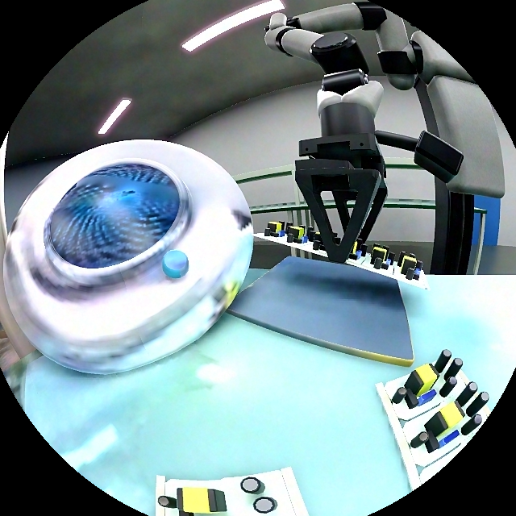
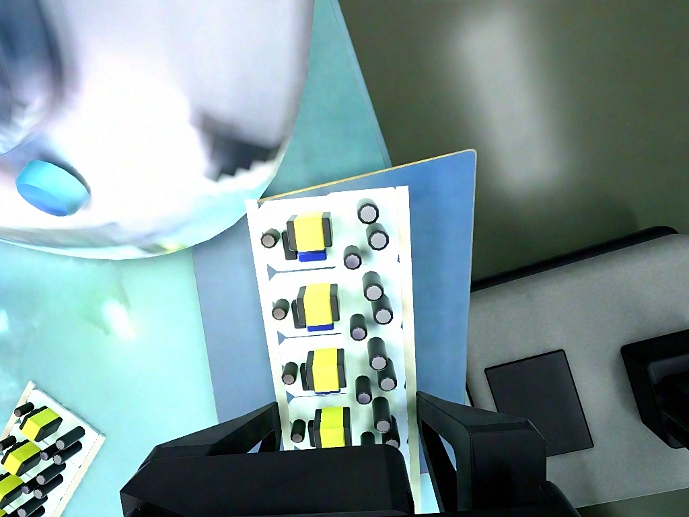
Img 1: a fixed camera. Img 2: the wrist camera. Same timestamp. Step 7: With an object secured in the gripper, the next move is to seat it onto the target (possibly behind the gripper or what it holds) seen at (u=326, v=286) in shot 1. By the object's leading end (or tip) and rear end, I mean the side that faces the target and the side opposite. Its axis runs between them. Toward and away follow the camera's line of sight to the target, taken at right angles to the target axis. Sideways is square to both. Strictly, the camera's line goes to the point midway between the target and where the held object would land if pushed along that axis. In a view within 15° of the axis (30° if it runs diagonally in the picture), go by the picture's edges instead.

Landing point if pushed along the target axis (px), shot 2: (356, 365)

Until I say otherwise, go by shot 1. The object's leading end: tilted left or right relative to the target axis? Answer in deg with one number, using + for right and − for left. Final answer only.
-13

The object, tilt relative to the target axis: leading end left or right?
Left
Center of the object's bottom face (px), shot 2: (346, 394)
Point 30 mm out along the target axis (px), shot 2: (328, 365)
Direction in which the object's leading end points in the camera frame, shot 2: [0.00, -0.28, 0.96]
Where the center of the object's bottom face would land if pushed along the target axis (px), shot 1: (339, 284)
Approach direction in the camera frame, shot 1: [0.14, 0.94, 0.30]
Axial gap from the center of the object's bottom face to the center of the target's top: 35.8 mm
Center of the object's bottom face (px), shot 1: (339, 252)
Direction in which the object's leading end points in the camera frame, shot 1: [-0.10, 0.95, 0.31]
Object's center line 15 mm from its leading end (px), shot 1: (342, 238)

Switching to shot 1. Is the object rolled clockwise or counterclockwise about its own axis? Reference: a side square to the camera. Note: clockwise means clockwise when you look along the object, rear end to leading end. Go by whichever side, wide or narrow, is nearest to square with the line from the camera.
Clockwise
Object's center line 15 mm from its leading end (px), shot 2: (346, 417)
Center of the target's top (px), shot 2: (339, 344)
